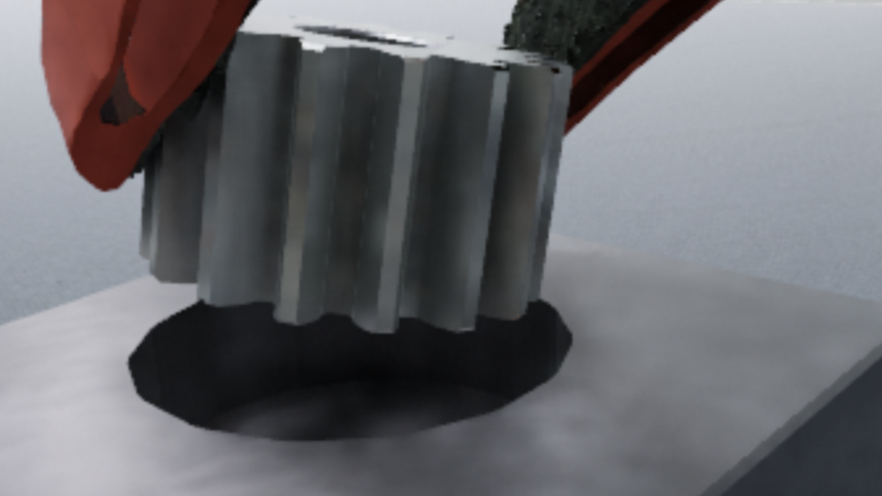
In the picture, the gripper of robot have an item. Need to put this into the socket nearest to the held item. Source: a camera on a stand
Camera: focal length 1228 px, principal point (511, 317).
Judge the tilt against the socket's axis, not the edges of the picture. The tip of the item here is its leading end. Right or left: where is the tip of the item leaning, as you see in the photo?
left
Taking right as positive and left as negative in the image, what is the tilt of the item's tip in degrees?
-10°
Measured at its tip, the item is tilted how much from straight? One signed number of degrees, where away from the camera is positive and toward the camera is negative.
-5°
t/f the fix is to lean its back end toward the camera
true
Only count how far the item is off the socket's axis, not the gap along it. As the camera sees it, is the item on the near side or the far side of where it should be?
the far side
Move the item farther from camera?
No
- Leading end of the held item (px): (344, 273)
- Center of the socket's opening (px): (353, 340)
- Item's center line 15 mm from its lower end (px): (358, 135)
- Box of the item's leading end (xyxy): [140, 226, 536, 334]
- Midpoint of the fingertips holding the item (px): (331, 164)
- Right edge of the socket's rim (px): (568, 324)
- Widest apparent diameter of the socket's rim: 441 px
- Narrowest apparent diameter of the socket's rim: 170 px
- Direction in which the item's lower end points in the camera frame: [-0.14, 0.95, 0.27]
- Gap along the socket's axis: 0.006 m
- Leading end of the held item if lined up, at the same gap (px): (350, 288)
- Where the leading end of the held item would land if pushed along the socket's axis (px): (347, 323)
